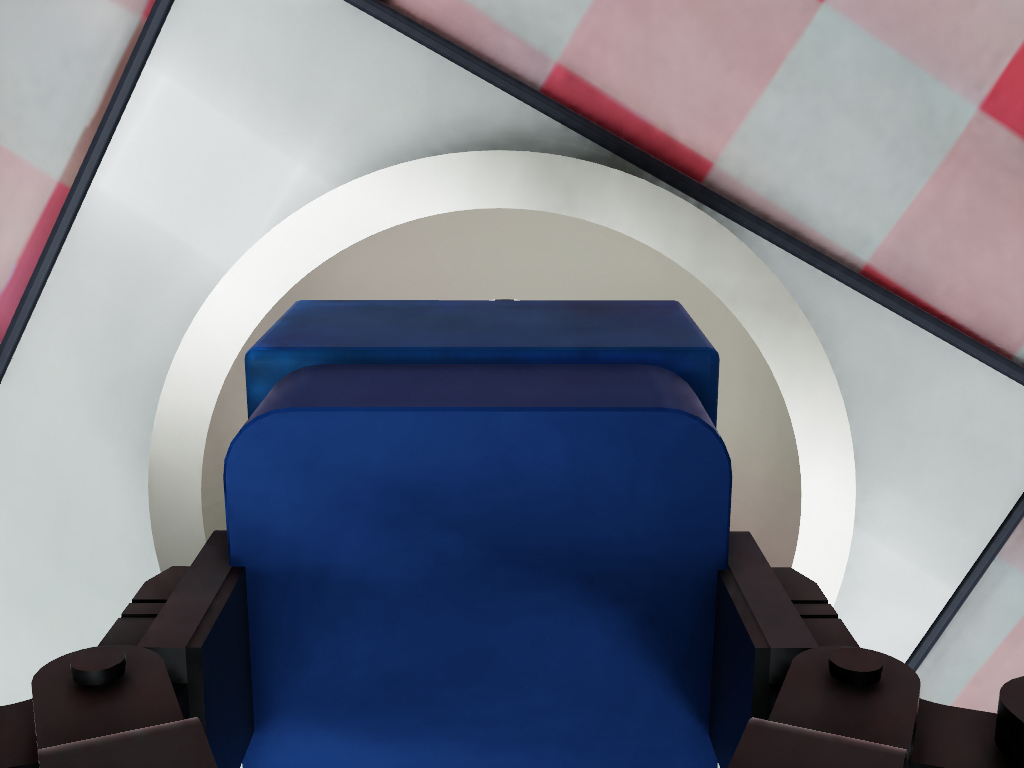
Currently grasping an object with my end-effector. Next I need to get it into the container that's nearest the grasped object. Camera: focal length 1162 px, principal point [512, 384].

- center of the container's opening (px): [500, 510]
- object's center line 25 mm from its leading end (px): [485, 538]
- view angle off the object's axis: 20°
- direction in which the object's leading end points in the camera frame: [0.00, -0.25, 0.97]
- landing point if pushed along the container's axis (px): [493, 443]
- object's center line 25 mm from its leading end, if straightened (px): [482, 536]
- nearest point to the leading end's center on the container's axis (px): [496, 556]
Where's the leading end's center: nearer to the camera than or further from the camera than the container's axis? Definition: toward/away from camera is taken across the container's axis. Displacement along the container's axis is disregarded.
nearer
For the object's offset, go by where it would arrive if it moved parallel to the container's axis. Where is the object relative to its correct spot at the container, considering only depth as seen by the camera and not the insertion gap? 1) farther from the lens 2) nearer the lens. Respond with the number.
2
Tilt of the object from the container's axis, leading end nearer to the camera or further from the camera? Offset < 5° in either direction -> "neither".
neither
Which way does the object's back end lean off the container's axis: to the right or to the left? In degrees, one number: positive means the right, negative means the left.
1
